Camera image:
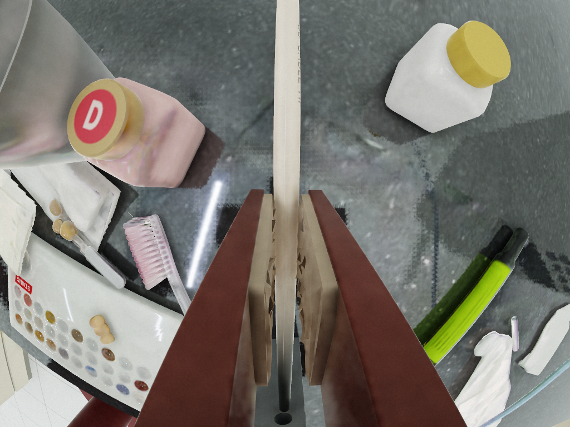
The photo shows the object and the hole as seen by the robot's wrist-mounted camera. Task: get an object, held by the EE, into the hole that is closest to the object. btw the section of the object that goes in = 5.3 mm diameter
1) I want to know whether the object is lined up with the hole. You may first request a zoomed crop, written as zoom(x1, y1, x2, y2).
zoom(230, 327, 330, 427)
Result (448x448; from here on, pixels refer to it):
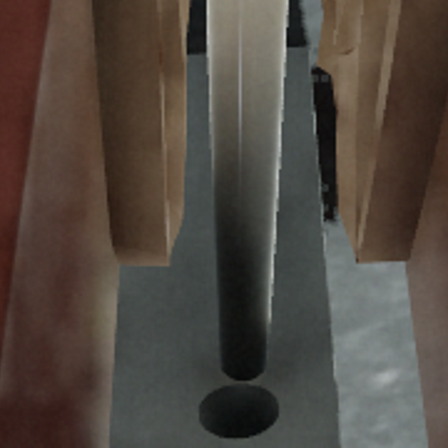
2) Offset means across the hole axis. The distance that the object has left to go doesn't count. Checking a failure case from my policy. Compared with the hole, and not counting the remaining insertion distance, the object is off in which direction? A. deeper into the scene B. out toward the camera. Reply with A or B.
A
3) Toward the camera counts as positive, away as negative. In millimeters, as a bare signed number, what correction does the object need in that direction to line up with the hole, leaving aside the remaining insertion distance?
5
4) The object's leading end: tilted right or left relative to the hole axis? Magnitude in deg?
4° left
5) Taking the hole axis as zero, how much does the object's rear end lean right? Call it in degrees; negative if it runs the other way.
+4
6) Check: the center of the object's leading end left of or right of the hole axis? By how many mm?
1 mm right
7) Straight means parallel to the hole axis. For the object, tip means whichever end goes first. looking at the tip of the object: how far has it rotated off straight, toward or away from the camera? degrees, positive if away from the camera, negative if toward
+9°
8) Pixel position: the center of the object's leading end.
(243, 371)
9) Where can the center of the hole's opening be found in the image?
(238, 410)
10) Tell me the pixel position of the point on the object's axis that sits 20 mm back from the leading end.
(244, 227)
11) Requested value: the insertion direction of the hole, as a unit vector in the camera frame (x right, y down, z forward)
[0.09, 0.99, 0.08]
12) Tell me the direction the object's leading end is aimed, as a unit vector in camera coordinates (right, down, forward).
[-0.01, 0.97, 0.23]
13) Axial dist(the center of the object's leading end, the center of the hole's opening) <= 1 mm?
yes
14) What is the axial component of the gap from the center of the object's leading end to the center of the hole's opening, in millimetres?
0
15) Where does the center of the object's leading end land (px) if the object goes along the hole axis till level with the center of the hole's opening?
(243, 374)
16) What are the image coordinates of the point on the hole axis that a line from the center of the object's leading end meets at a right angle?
(238, 408)
